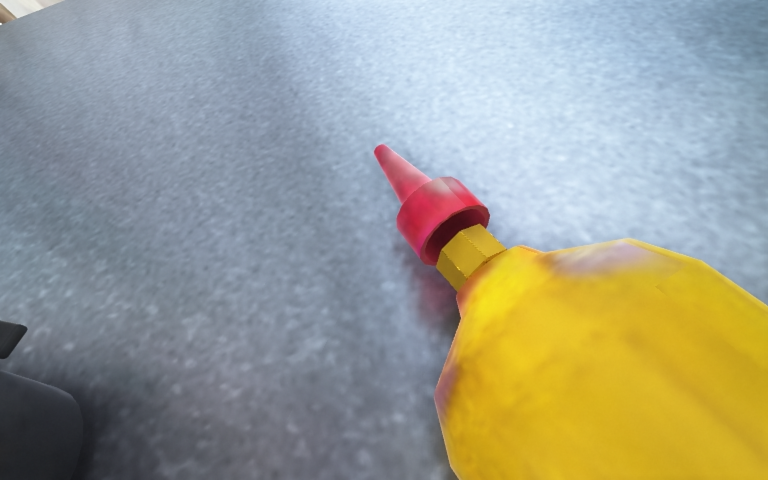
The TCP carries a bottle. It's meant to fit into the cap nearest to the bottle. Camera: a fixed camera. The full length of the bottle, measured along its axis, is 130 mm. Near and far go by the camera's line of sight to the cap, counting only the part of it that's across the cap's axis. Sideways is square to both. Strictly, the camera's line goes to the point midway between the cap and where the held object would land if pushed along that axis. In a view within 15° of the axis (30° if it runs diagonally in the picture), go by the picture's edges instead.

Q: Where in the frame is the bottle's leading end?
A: (462,249)
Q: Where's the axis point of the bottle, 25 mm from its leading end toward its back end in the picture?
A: (540,329)
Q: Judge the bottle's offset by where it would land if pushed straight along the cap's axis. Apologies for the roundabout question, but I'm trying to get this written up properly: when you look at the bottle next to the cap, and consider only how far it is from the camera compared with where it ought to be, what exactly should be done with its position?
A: Move it closer to the camera
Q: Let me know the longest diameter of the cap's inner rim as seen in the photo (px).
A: 72 px
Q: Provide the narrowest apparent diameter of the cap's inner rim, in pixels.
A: 35 px
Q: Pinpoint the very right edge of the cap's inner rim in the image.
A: (483,213)
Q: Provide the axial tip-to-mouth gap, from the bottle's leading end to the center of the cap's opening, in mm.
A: 2.8 mm
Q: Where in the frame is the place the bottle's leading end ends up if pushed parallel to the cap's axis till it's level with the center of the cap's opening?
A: (455,241)
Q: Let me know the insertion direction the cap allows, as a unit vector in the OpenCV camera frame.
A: [-0.46, -0.68, 0.57]
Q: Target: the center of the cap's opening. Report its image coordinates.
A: (455,236)
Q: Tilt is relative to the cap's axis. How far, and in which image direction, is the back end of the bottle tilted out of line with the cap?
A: 4° to the right
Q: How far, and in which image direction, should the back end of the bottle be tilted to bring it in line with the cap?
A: 4° to the left
